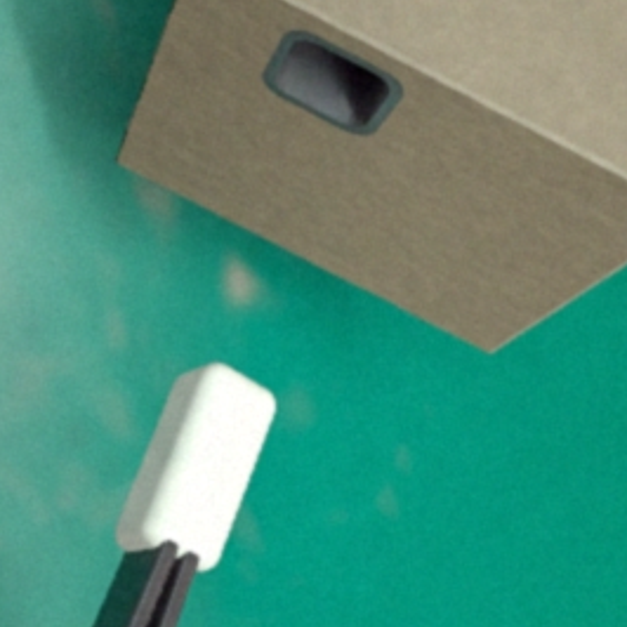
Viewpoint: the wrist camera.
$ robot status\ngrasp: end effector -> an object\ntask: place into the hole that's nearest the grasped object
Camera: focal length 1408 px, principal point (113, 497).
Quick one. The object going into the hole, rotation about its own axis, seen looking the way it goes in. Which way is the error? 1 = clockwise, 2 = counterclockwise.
1

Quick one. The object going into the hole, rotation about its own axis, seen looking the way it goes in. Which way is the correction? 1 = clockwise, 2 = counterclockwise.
2

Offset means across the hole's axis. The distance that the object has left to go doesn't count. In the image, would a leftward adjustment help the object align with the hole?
Yes

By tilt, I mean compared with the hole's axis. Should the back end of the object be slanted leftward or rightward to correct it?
It should be slanted leftward.

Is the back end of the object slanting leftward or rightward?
It slants rightward.

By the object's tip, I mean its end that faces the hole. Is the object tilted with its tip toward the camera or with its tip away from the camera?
It's tilted 4° with its tip away from the camera.

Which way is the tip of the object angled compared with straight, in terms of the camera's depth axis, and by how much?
Away from the camera, 4°

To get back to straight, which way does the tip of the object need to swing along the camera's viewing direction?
Toward the camera

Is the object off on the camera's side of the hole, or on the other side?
the other side

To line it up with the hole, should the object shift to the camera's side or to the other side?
the camera's side
